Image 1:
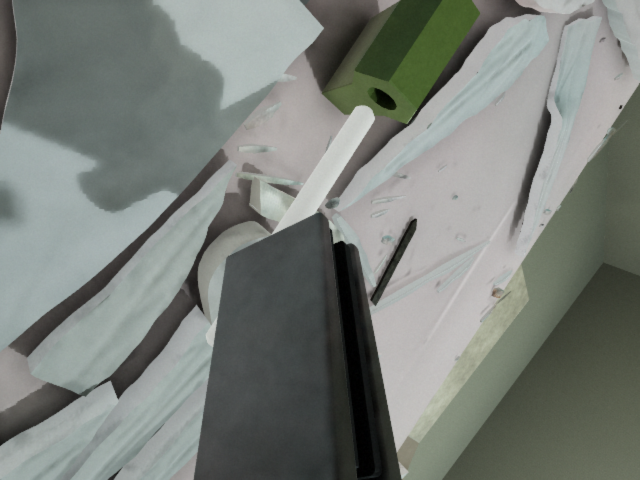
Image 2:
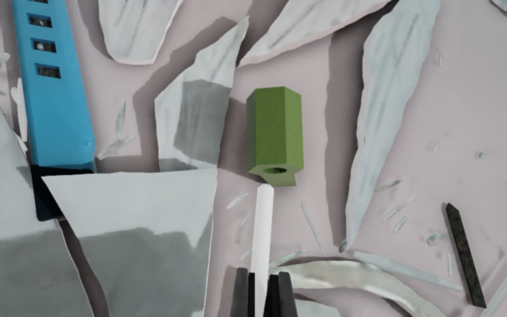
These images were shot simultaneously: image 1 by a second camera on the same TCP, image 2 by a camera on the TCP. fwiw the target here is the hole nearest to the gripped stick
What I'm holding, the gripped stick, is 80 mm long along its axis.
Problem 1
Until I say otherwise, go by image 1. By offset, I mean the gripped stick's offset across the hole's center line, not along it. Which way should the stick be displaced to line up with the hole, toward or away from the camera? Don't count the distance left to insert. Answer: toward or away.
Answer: away
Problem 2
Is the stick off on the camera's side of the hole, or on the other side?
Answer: the camera's side
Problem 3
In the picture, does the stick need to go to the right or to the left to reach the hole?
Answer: It needs to go to the right.
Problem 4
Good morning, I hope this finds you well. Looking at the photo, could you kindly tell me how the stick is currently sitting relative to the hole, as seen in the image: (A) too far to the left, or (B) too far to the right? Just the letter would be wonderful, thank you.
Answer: A
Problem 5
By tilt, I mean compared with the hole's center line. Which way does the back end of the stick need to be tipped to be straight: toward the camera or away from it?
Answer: The back end needs to be tipped away from the camera.
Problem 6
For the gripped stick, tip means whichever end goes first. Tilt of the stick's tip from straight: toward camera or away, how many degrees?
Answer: Away, 10°
